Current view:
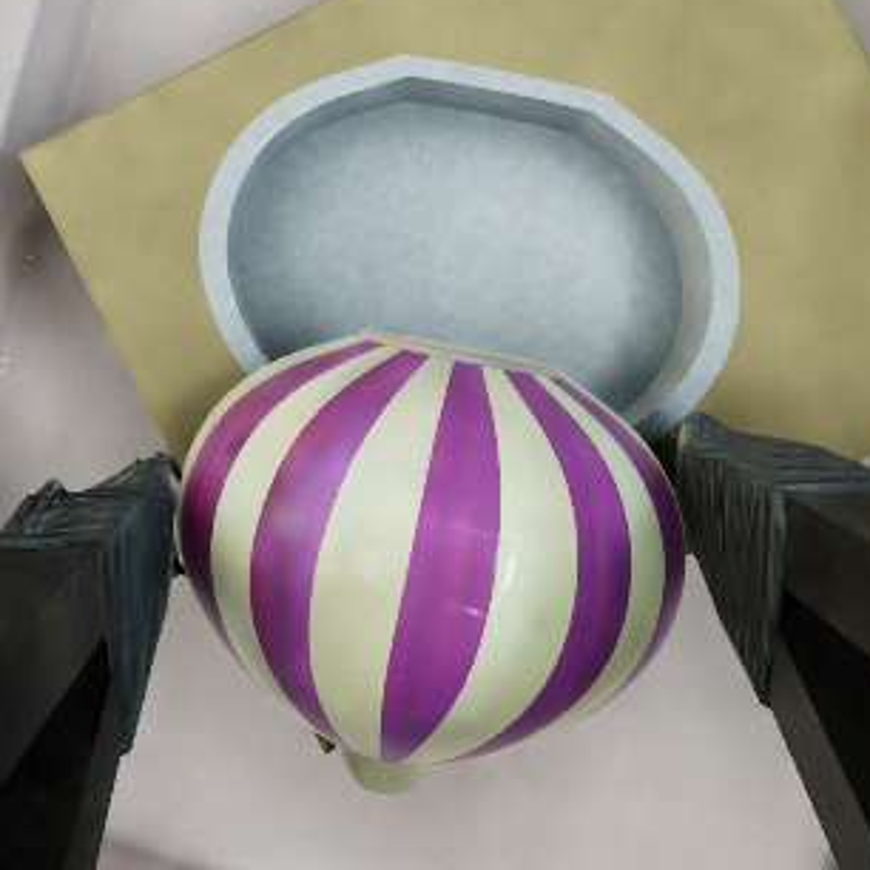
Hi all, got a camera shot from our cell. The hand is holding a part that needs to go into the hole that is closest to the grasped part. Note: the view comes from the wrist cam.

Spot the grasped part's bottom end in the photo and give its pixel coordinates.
(425, 534)

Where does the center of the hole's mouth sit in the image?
(468, 274)

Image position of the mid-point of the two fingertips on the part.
(426, 470)

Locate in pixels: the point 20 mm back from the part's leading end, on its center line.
(439, 575)

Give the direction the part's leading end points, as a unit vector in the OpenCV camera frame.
[-0.02, 0.00, 1.00]

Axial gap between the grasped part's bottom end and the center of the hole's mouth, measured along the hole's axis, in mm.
Unclear from nearly end-on: about 0 to 13 mm. A side view would help.

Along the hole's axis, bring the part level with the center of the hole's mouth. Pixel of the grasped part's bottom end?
(424, 531)

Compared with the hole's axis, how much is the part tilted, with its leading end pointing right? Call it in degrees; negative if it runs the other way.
0

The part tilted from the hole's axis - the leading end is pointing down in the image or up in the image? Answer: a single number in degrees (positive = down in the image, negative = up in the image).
-5

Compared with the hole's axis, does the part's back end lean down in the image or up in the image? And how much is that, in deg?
5° down

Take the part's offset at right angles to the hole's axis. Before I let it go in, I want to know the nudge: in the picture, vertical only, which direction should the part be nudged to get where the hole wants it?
Up

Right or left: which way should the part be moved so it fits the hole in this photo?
right

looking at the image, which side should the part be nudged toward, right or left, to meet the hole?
right
